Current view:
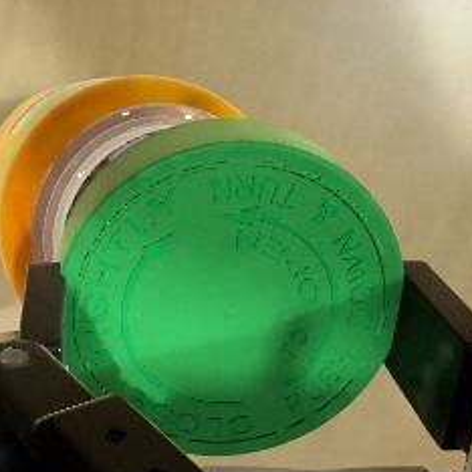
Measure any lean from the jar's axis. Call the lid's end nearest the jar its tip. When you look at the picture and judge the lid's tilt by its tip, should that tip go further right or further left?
The tip should go further left.
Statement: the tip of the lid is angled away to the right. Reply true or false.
true
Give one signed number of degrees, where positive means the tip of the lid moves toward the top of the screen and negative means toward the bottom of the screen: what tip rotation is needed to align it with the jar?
-10
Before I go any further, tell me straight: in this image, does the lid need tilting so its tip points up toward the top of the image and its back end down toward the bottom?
No
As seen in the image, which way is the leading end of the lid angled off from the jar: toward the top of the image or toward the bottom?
top
